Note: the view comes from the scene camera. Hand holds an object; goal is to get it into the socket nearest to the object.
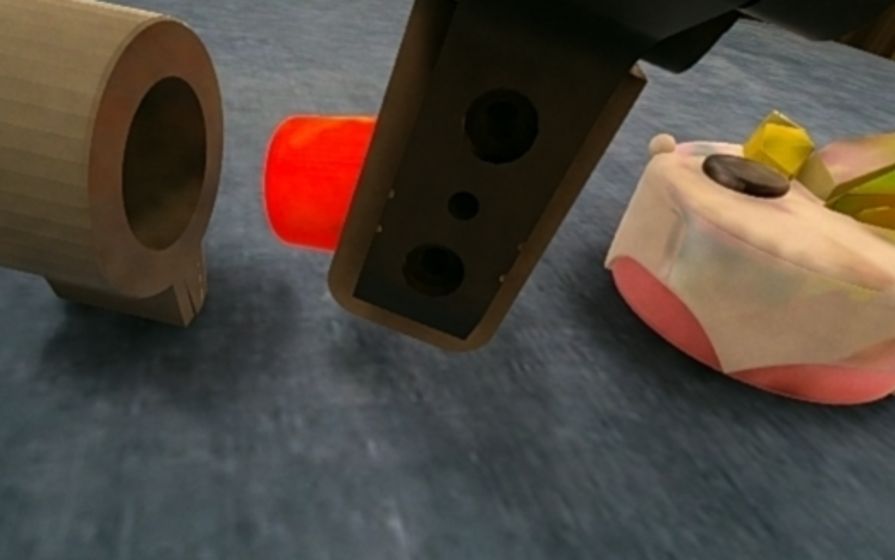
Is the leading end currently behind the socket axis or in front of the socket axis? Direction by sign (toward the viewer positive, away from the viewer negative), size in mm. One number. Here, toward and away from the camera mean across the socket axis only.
-2.7
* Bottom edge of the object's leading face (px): [278, 242]
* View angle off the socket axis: 64 degrees
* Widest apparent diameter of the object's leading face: 125 px
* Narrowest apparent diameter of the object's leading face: 42 px
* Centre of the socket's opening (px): [170, 167]

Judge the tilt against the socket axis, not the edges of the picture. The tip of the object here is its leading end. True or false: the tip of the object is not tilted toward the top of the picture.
True

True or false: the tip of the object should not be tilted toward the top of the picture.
False

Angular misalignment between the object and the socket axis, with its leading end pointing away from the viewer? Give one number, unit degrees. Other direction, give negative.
4
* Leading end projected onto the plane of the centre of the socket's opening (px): [179, 158]
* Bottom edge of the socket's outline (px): [158, 251]
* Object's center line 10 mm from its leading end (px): [345, 186]
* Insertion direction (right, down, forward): [-0.97, -0.22, 0.05]
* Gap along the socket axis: 16.6 mm
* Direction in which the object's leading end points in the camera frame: [-0.98, -0.12, 0.14]
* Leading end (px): [282, 181]
